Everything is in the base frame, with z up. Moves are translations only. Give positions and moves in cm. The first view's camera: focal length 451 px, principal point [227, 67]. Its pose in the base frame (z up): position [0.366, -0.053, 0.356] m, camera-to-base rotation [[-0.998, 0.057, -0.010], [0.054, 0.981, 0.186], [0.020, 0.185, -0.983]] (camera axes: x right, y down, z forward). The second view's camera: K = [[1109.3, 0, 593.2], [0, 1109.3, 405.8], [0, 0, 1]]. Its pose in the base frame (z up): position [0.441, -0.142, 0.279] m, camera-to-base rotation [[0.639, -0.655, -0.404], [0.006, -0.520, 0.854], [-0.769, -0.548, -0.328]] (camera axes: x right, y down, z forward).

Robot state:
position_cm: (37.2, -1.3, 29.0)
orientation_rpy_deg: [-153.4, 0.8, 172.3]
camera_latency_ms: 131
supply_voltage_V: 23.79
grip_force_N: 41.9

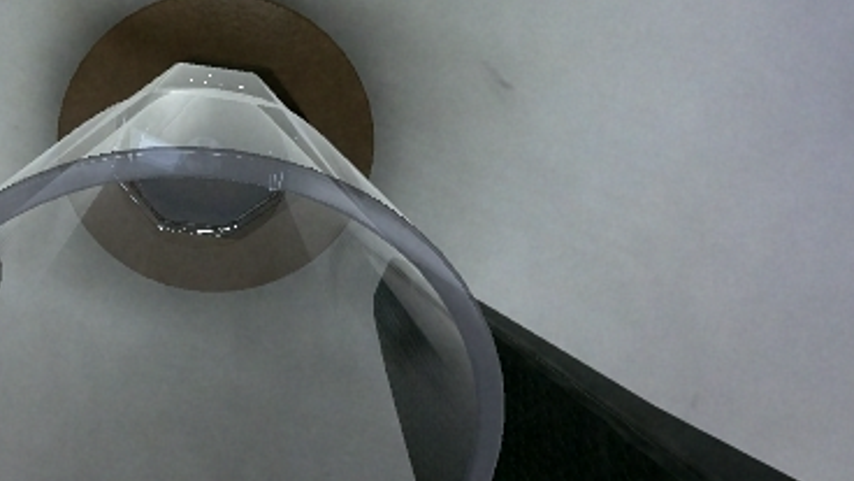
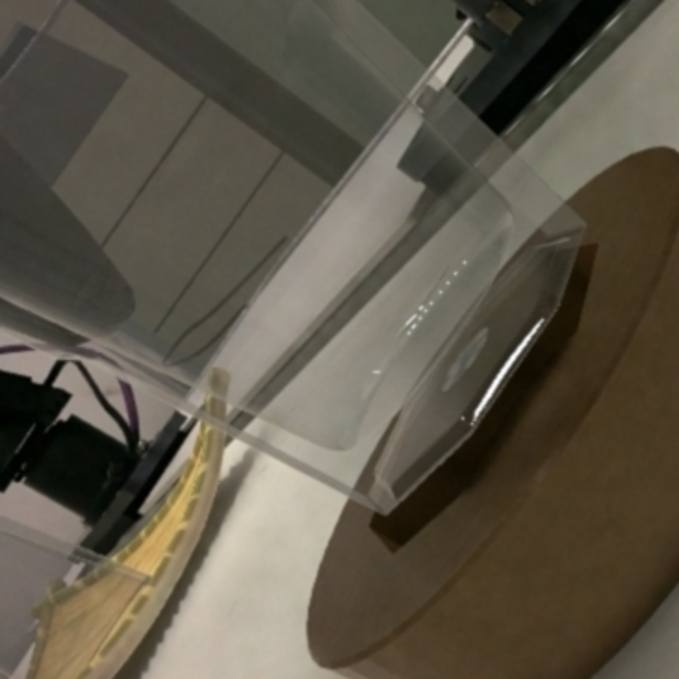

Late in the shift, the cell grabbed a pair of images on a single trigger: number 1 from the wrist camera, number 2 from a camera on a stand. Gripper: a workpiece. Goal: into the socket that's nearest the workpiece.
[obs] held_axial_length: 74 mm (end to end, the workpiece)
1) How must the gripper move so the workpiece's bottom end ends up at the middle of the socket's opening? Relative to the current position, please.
(-0.3, 0.1, -0.3)
